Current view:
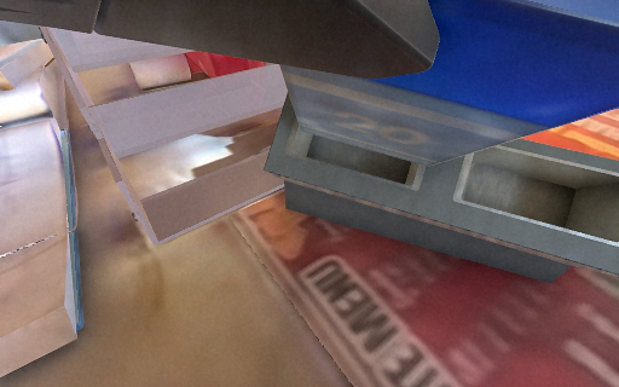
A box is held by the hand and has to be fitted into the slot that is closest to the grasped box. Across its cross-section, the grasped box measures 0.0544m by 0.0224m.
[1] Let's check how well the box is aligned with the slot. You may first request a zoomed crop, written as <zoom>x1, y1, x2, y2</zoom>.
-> <zoom>190, 0, 520, 330</zoom>
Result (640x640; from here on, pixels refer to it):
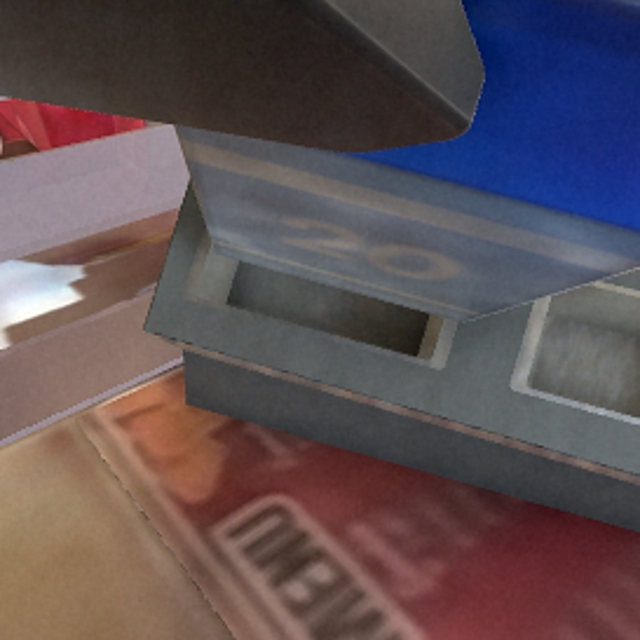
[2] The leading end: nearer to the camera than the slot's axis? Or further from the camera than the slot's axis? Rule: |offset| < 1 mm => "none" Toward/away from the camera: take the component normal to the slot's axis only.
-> Further
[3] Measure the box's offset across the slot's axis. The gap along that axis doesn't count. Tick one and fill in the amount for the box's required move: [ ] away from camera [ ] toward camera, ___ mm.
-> Toward camera, 5.2 mm
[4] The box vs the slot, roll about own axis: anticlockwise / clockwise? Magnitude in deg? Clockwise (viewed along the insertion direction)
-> 1 degree anticlockwise
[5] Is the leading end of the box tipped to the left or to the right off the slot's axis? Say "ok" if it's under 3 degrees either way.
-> Left
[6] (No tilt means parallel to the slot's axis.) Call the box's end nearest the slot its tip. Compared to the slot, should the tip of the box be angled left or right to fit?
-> Right.
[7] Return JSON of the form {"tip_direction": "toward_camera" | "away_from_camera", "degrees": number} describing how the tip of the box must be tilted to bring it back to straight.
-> {"tip_direction": "toward_camera", "degrees": 4}
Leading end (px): [353, 236]
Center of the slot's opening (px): [322, 277]
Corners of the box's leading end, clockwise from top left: [242, 151], [496, 219], [466, 324], [213, 253]
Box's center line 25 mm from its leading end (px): [380, 194]
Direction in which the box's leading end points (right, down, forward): [0.05, 0.02, 1.00]
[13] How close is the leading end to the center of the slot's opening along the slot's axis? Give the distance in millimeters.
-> Unclear from nearly end-on: about 5 to 19 mm. A side view would settle it.
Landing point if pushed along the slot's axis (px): [351, 254]
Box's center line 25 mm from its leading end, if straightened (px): [357, 186]
